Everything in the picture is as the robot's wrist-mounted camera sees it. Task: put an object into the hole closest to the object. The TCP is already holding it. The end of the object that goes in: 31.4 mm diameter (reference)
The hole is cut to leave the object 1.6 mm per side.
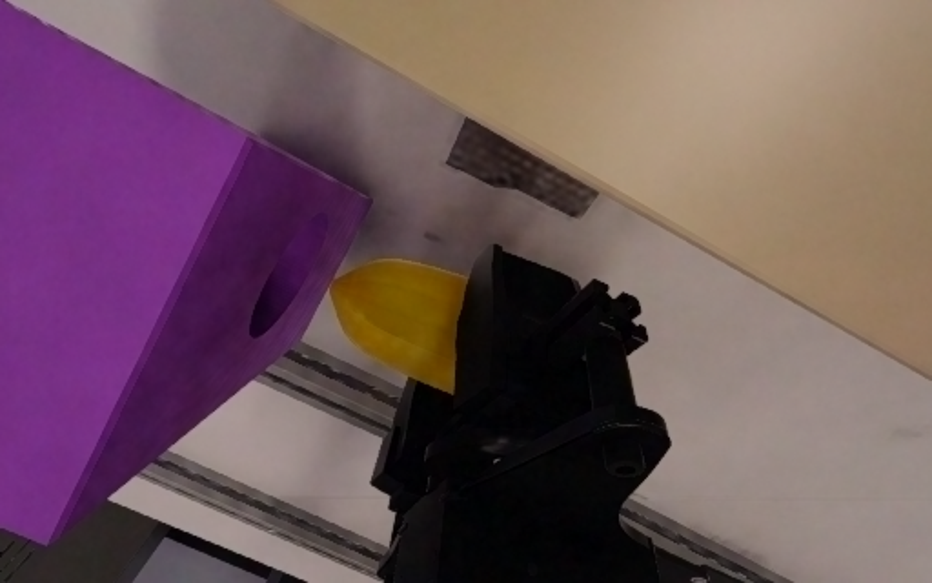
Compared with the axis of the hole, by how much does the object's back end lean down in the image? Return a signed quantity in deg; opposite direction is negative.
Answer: -7
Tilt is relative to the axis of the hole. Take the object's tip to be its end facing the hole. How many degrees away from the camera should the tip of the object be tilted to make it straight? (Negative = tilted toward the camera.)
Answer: 10°
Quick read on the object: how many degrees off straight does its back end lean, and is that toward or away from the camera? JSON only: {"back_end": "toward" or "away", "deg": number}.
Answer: {"back_end": "away", "deg": 10}
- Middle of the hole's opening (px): (292, 274)
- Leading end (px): (330, 285)
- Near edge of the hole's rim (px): (274, 266)
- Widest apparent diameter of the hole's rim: 144 px
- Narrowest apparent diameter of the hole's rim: 33 px
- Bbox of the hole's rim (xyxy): [249, 212, 328, 338]
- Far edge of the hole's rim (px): (305, 280)
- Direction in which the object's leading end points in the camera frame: [-0.88, -0.36, -0.32]
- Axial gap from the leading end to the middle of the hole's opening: 8.7 mm
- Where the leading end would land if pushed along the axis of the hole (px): (298, 269)
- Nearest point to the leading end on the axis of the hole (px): (324, 291)
